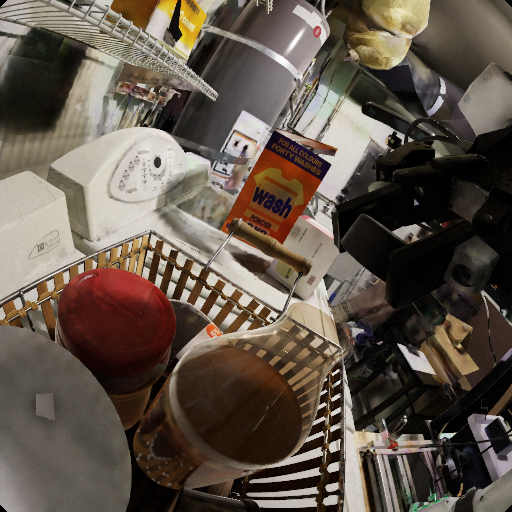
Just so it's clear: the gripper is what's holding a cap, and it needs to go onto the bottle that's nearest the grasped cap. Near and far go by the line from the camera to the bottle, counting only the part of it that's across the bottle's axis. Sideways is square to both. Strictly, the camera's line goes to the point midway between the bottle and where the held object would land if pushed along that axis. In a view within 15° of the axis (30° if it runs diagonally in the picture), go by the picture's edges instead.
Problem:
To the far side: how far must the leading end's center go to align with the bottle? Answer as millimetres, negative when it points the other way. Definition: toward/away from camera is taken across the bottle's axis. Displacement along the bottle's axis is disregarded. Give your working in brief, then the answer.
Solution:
Leading end at (371, 263), bottle at (319, 328)
Gap along the axis ≈ 25.1 mm
Pushed straight on, it lands at (334, 310)
Its miss has a component of 22.8 px to the far side
Scale that way ≈ 1.13 px/mm
Offset = 22.8 / 1.13 = 20.2 mm
Answer: -20.2
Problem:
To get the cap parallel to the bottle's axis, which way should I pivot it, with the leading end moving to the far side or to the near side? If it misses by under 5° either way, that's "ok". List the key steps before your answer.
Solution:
If it were straight, the cap would be seen about 81° from end-on
It's seen about 80° from end-on
Its top leans 81 - 80 = 1° to the near side, so its leading end points to the far side
Answer: ok
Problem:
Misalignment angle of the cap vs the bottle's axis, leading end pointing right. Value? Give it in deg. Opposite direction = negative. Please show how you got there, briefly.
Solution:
Leading end at (371, 263)
10 mm back along its center line: (386, 242)
If it were straight, that would be at (387, 242)
The difference has a component of 0.4 px left
At about 2.61 px/mm, that's 0.4 / 2.61 = 0.2 mm
Its top leans asin(0.2 / 10) = 1° that way, so its leading end points right
Answer: 1
